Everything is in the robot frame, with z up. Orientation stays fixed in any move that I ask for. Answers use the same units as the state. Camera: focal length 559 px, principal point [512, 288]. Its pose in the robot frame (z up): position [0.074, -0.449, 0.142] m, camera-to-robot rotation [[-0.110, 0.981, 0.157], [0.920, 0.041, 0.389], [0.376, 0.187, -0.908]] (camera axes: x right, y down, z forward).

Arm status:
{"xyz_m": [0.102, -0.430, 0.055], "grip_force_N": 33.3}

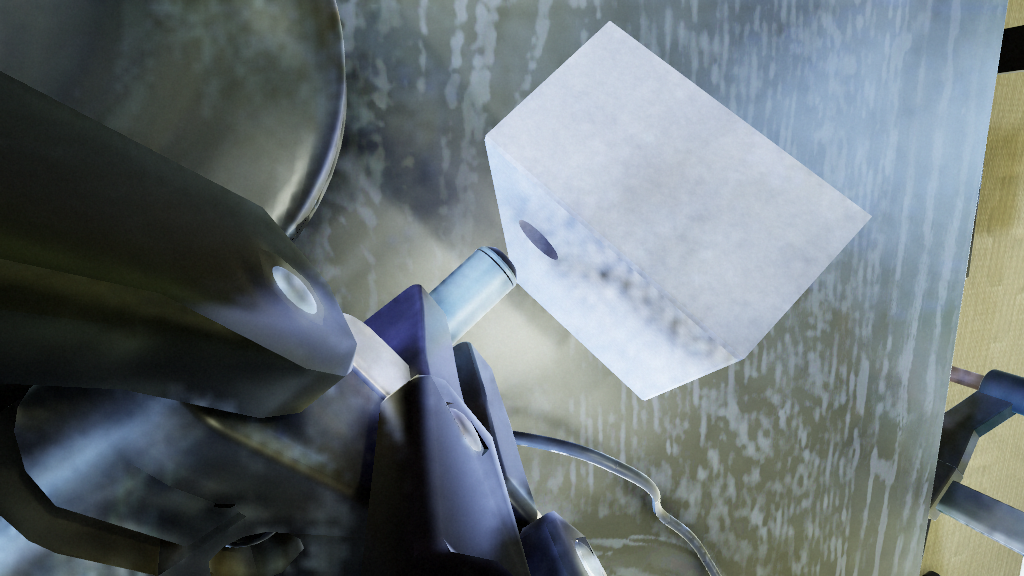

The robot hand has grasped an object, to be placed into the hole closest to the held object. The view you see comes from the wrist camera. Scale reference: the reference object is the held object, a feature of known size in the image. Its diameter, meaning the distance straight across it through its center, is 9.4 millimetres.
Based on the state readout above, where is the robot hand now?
[0.102, -0.430, 0.055]
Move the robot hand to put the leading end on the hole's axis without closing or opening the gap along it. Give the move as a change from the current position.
[0.002, 0.002, -0.003]
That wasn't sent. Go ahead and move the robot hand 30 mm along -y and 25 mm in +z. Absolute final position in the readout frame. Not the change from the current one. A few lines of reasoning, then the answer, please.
Now at [0.102, -0.430, 0.055]
Move by [0.000, -0.030, 0.025]
x: 0.102 + 0.000 = 0.102
y: -0.430 - 0.030 = -0.460
z: 0.055 + 0.025 = 0.080
Answer: [0.102, -0.460, 0.080]
